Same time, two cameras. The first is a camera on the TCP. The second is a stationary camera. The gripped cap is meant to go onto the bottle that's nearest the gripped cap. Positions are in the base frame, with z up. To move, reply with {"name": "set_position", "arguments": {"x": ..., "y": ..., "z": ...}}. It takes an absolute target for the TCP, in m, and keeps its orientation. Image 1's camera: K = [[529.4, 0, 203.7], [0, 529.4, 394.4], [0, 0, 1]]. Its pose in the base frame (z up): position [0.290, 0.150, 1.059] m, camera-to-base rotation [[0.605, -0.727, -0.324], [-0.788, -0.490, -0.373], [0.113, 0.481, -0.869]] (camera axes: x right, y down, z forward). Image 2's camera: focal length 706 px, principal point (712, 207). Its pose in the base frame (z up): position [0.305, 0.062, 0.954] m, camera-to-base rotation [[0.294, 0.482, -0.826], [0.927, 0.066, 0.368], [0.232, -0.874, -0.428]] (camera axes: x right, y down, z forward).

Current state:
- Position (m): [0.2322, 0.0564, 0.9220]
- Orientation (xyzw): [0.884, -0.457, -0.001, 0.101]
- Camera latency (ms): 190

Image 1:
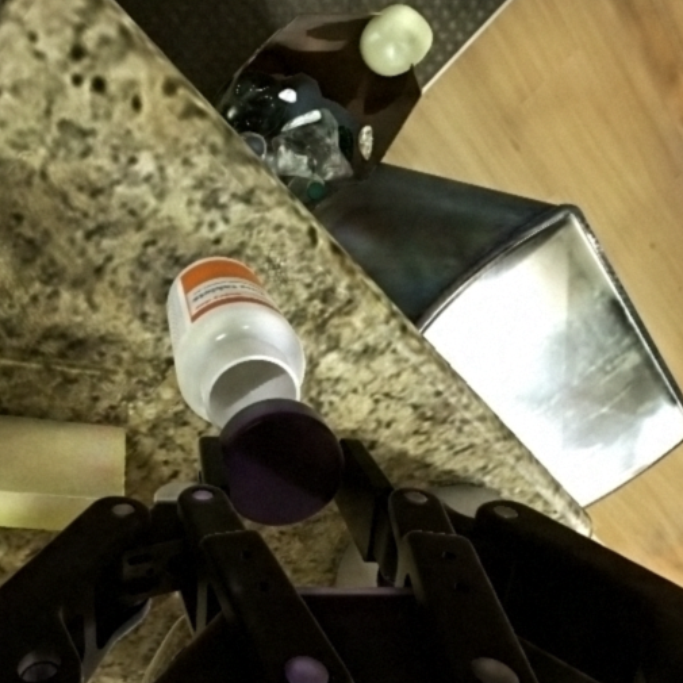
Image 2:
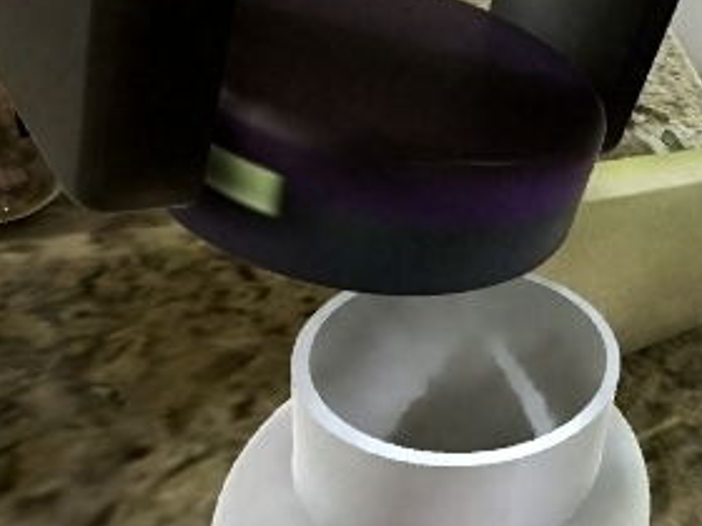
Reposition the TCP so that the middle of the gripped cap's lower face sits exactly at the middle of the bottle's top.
{"name": "set_position", "arguments": {"x": 0.2381, "y": 0.0661, "z": 0.9038}}
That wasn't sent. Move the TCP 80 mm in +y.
{"name": "set_position", "arguments": {"x": 0.2322, "y": 0.1364, "z": 0.9220}}
